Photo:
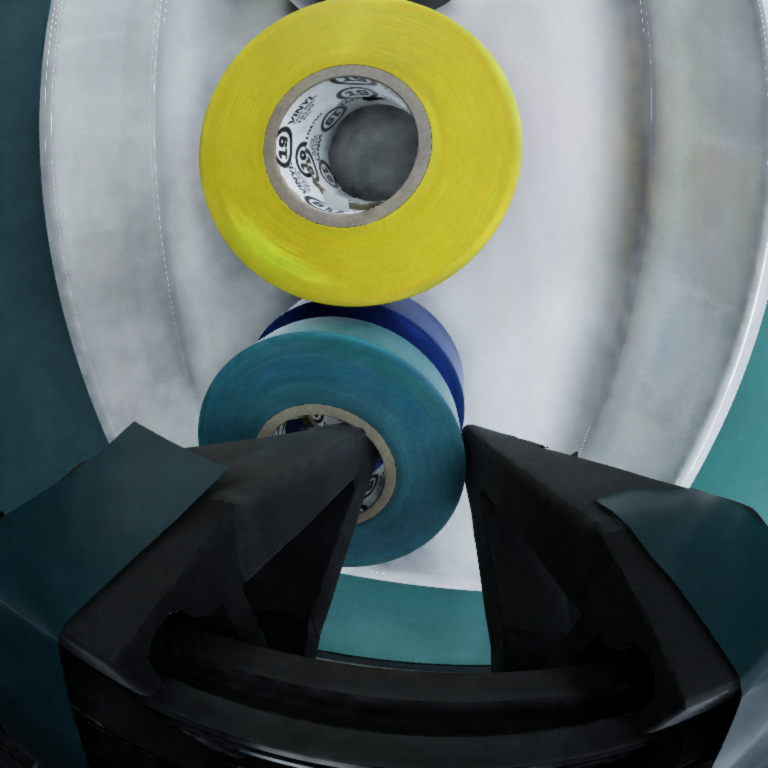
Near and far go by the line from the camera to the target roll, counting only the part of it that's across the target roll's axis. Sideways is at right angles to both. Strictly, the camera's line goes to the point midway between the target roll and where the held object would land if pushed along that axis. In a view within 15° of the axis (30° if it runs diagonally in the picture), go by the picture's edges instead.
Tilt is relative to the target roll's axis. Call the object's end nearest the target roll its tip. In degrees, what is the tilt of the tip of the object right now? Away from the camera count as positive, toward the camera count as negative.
+10°
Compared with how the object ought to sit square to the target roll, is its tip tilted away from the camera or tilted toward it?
Away from the camera
